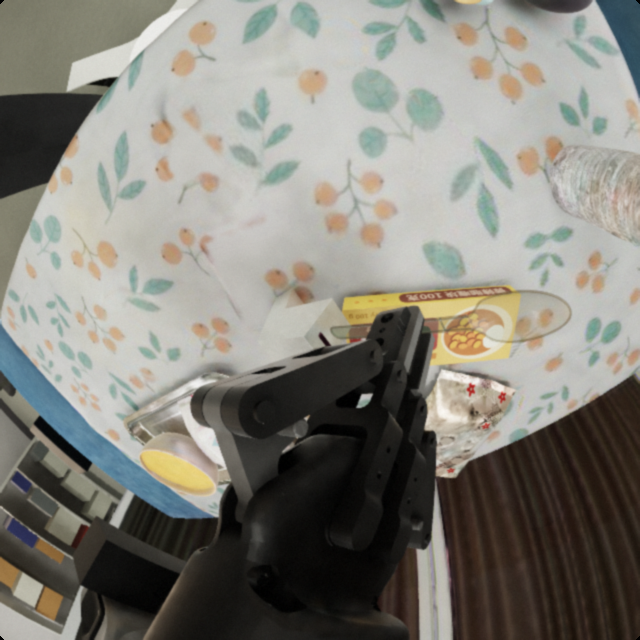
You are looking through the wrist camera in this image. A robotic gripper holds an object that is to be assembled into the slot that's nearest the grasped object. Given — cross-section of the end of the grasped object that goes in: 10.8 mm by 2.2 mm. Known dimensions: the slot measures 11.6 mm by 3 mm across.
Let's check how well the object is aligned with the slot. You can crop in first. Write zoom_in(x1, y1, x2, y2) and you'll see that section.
zoom_in(300, 270, 400, 370)
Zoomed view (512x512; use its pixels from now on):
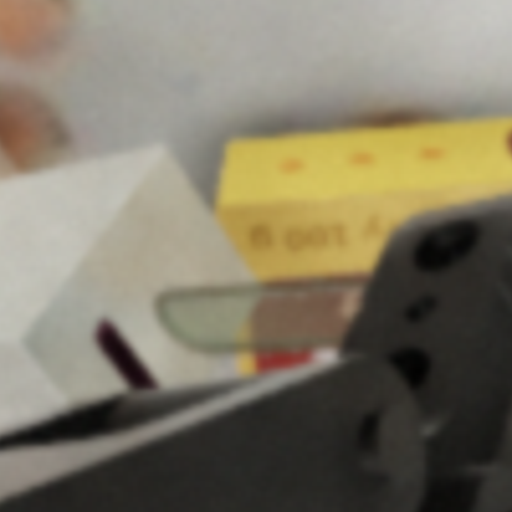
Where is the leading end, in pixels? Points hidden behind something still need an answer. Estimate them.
[163, 324]
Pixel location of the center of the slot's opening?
[131, 368]
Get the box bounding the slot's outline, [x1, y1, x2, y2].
[101, 328, 160, 407]
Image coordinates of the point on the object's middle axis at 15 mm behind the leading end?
[257, 317]
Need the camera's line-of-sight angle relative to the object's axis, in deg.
45.5
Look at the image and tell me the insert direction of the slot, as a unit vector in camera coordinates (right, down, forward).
[-0.67, 0.11, 0.73]
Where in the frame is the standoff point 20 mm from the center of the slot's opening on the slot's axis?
[258, 358]
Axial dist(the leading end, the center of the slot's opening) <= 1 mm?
Yes
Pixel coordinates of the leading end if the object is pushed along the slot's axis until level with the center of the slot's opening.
[162, 324]
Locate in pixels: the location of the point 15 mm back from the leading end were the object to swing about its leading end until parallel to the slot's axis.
[256, 314]
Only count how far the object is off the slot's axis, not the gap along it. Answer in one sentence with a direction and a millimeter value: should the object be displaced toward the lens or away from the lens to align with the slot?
It should be displaced 6 mm toward the lens.
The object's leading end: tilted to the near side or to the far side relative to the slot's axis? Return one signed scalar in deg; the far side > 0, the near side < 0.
-0.7
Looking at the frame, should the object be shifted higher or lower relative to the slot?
Lower
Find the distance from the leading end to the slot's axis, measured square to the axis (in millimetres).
7
